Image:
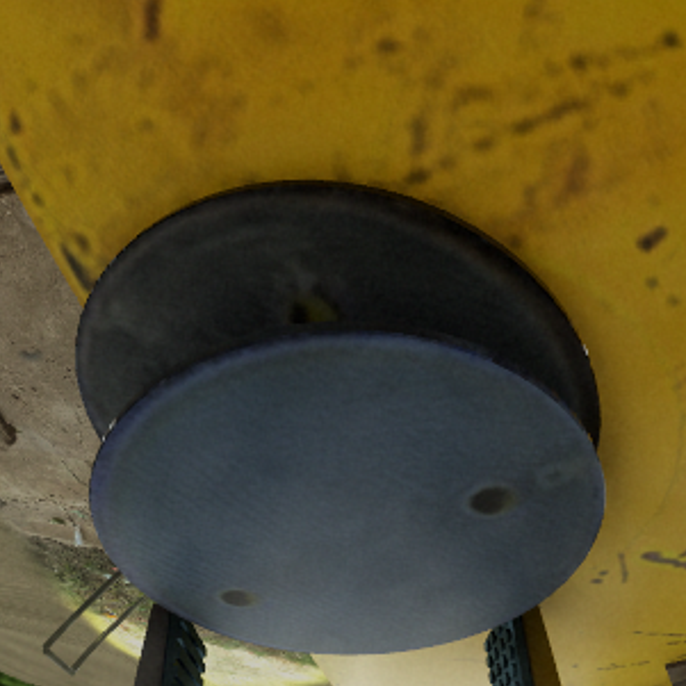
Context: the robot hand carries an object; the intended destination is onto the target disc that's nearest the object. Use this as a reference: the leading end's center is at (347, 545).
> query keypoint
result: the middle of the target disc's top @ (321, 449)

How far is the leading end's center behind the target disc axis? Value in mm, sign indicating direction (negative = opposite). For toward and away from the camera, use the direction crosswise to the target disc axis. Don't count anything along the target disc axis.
12.0
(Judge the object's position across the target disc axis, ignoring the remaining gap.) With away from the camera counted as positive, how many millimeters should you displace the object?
-12.0 mm
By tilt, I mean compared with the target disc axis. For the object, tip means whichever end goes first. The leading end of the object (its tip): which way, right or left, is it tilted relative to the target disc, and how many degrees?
Left, 9°
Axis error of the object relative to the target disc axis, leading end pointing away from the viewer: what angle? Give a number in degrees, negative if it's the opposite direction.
4
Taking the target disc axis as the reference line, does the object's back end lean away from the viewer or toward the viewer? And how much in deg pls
toward, 4°
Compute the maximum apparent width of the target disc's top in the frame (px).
536 px
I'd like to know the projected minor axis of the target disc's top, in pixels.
384 px
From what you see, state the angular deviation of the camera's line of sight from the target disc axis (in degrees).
50°
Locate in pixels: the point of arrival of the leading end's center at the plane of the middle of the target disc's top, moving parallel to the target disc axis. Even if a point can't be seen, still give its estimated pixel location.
(355, 501)
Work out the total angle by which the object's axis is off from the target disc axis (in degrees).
10°
